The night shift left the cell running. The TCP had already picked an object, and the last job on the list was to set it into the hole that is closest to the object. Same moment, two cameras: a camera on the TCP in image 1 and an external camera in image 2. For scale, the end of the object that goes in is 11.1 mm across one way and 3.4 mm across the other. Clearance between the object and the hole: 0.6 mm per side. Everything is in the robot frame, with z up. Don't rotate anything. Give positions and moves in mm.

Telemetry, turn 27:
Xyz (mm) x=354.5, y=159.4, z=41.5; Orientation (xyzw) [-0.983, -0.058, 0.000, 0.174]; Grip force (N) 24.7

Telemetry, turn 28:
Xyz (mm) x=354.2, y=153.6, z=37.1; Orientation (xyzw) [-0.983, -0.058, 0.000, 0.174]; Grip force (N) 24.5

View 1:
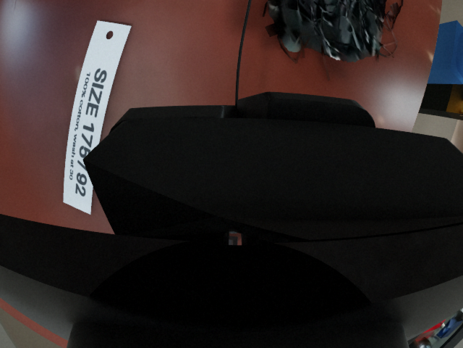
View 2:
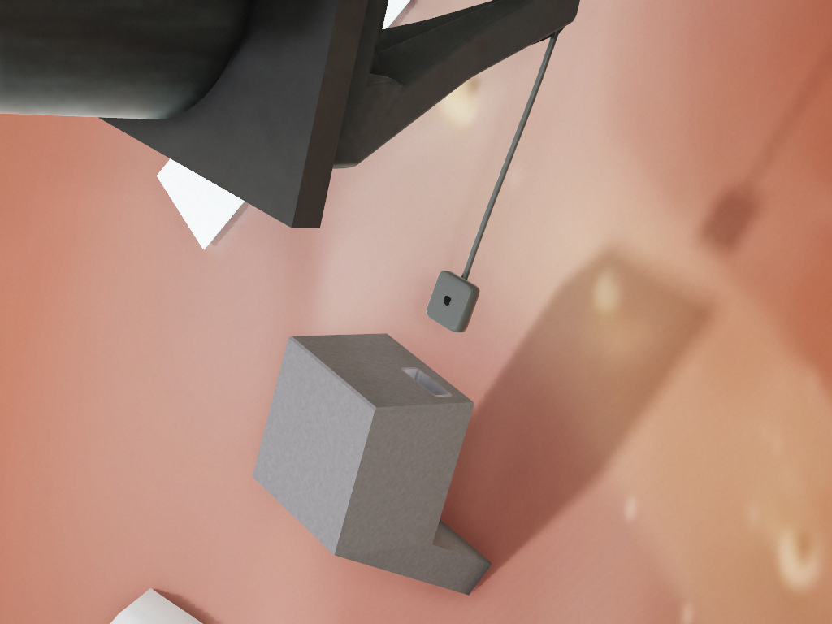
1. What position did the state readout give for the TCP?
x=354.2, y=153.6, z=37.1
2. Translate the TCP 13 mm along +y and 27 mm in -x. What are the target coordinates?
x=327.2, y=166.6, z=37.1
